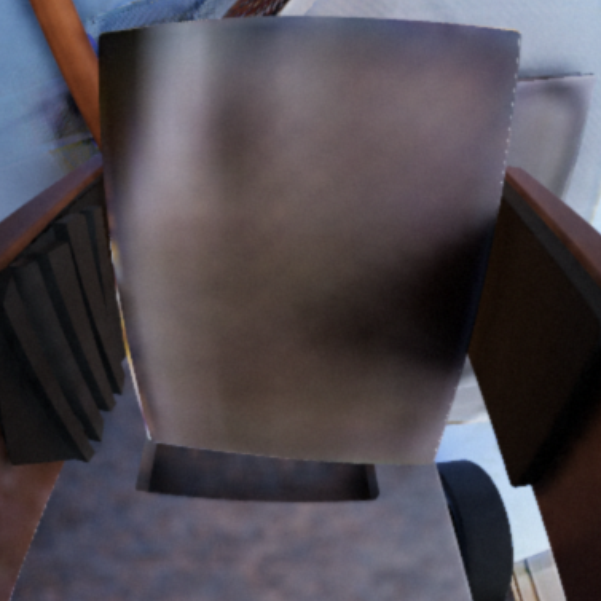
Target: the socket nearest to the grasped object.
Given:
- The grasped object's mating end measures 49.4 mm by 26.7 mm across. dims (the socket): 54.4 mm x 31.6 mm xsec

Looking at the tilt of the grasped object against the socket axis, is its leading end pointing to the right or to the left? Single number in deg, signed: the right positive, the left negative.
0

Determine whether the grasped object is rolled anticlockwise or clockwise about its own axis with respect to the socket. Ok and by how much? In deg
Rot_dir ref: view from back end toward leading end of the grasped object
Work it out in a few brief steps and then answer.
Across its leading end, its midline runs from (170, 405) to (422, 416)
Matched to the socket, that would run from (167, 412) to (419, 409)
So it's rolled about 5° clockwise
Final answer: 5° clockwise

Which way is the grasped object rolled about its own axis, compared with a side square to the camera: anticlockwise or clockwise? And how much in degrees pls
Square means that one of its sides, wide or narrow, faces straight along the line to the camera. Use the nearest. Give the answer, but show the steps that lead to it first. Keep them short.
Across its leading end, its midline runs from (170, 405) to (422, 416)
Square to the camera, that would run from (169, 407) to (421, 414)
So it's rolled about 2° clockwise
Final answer: 2° clockwise

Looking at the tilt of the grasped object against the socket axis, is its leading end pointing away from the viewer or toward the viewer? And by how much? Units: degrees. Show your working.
If it were straight, the grasped object would be seen about 36° from end-on
It's seen about 47° from end-on
Its back end leans 47 - 36 = 11° away from the viewer, so its leading end points toward the viewer
Final answer: 11° toward

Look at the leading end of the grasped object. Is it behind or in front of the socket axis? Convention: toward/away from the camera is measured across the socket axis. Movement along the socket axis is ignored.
in front

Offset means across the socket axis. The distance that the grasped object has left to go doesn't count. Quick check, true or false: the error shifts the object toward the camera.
True
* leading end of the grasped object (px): (295, 415)
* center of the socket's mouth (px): (256, 445)
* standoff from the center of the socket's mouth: 22.9 mm
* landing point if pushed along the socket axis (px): (293, 472)
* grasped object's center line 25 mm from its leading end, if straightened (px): (299, 318)
